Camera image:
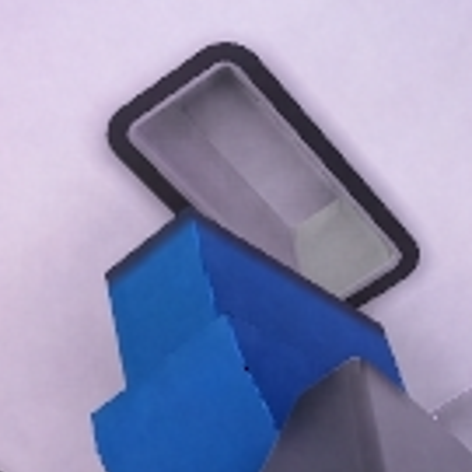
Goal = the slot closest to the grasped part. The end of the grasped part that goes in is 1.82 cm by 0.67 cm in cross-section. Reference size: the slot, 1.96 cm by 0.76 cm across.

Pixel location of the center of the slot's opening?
[270, 199]
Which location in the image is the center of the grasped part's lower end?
[251, 301]
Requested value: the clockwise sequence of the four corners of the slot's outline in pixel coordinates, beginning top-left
[131, 132], [226, 64], [397, 259], [309, 316]
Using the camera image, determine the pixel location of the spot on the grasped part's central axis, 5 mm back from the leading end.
[270, 366]
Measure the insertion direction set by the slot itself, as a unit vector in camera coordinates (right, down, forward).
[-0.12, -0.56, 0.82]
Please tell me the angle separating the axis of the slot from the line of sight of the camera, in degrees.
34 deg
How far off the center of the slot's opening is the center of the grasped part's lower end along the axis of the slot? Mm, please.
10 mm
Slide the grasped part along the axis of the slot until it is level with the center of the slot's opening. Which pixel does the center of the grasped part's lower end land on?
[237, 208]
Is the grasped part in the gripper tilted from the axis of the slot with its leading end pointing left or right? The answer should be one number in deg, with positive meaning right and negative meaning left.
-5
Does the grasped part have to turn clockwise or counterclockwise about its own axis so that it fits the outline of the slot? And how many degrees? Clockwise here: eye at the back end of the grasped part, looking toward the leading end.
clockwise, 7 deg
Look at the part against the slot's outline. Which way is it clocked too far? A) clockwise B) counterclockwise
B
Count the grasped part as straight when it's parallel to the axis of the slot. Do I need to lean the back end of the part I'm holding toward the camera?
Yes.
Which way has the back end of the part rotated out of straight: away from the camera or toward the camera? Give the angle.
Away from the camera, 13°
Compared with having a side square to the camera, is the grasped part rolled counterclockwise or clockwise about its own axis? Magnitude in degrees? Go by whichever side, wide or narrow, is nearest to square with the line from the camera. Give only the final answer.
counterclockwise, 31 deg
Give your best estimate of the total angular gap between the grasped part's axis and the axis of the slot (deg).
14 deg
